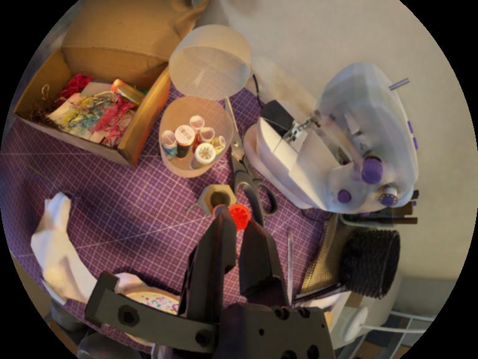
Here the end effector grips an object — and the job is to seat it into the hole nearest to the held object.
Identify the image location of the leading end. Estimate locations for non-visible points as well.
[221, 213]

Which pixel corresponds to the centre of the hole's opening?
[220, 200]

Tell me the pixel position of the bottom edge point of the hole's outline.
[220, 210]

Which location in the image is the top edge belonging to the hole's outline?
[220, 189]

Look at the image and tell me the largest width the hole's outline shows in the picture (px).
21 px

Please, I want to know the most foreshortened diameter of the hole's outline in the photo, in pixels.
20 px

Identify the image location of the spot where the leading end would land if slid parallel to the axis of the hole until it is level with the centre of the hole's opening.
[220, 213]

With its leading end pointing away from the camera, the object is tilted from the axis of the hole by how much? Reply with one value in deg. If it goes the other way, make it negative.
+5.8

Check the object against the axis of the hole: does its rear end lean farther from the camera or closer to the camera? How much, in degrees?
closer, 5.8°

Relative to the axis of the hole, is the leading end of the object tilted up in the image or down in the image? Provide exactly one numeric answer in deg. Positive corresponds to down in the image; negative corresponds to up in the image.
-0.3
